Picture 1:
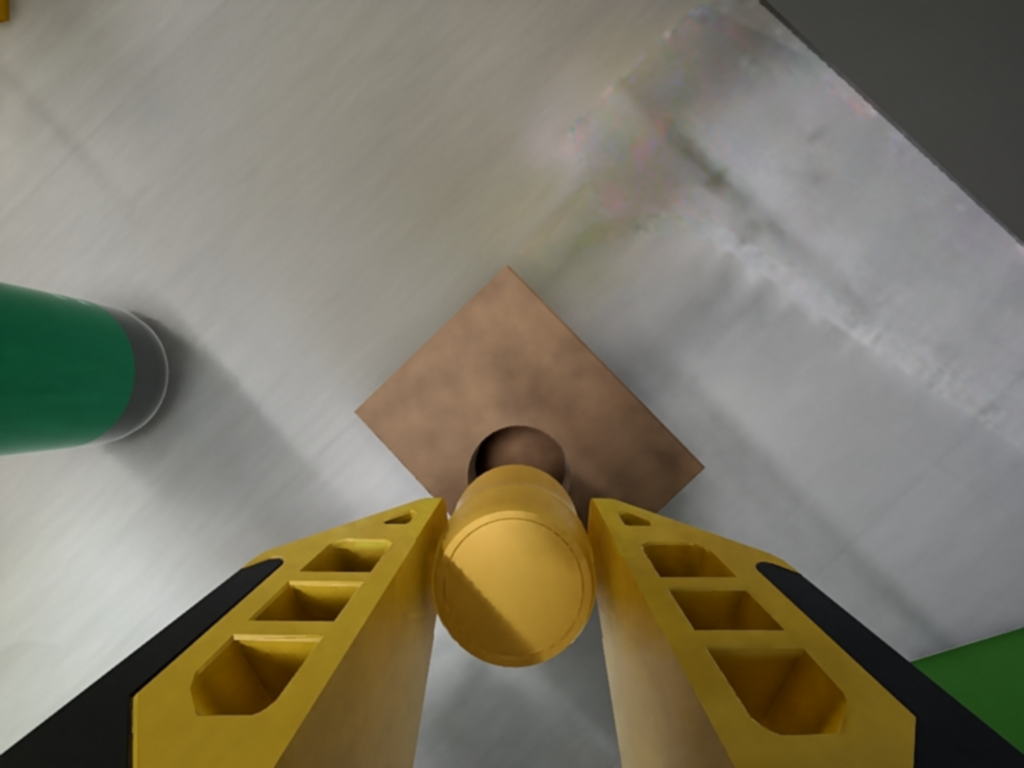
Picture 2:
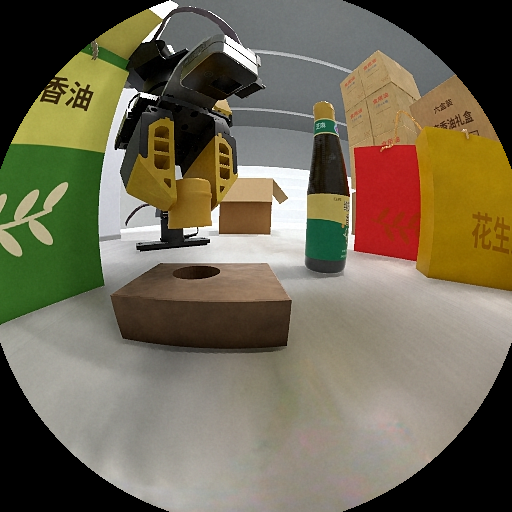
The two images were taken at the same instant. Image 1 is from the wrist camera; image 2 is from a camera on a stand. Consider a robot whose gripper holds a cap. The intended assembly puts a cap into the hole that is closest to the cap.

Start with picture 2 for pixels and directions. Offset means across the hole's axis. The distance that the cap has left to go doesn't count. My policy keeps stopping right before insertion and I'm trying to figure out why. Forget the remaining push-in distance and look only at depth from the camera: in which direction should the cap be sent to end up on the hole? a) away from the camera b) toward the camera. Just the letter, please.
b
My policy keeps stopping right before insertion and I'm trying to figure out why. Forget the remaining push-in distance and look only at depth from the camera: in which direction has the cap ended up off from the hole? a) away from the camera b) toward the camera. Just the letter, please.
a
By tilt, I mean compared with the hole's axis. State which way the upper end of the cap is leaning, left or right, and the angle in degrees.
Left, 2 degrees
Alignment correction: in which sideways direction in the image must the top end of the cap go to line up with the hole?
Right
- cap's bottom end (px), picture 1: (515, 525)
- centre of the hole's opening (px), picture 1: (518, 477)
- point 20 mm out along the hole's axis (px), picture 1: (517, 490)
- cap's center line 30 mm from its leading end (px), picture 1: (513, 578)
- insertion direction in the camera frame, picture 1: [0.04, 0.02, 1.00]
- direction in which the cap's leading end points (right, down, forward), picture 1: [0.02, 0.01, 1.00]
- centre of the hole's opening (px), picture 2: (196, 271)
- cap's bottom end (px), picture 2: (190, 227)
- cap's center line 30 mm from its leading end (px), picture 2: (189, 187)
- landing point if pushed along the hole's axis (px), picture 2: (192, 270)
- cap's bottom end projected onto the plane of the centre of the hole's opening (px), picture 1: (518, 494)
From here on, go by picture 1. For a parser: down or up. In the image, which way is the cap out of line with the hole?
down
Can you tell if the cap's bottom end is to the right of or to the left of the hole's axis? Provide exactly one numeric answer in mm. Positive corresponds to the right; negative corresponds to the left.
-0.2
